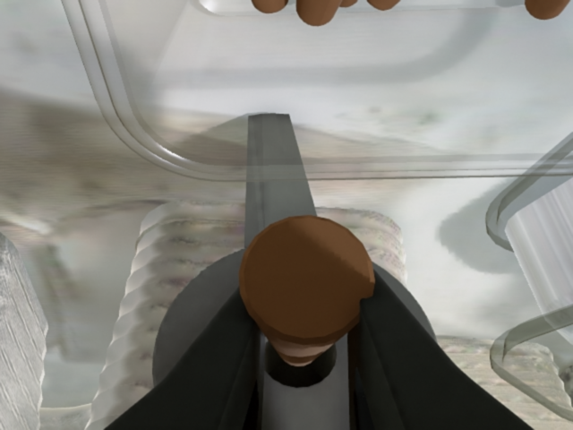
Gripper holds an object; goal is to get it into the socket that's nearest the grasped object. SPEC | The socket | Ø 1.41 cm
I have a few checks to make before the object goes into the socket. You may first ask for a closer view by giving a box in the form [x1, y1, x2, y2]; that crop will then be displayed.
[120, 100, 450, 430]
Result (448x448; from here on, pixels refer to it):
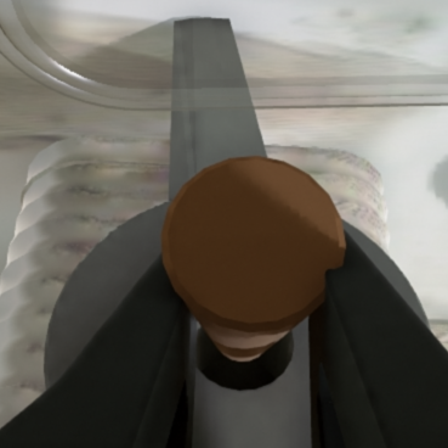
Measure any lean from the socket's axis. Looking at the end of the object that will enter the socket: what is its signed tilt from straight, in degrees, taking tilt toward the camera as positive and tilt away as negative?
-17°
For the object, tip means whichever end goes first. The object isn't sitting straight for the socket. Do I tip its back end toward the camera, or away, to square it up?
Away
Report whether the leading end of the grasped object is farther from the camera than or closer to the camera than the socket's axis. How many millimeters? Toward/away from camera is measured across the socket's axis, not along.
Farther, 0.6 mm
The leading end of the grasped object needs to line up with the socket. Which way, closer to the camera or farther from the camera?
Closer
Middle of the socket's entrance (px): (241, 341)
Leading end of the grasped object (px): (241, 334)
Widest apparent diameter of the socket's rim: 105 px
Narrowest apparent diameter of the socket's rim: 94 px
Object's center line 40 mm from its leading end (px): (253, 238)
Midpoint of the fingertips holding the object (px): (253, 276)
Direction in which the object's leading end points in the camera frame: [-0.01, 0.41, 0.91]
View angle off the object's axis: 13 degrees
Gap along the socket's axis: 0.7 mm
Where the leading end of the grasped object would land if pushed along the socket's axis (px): (241, 337)
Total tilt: 17 degrees
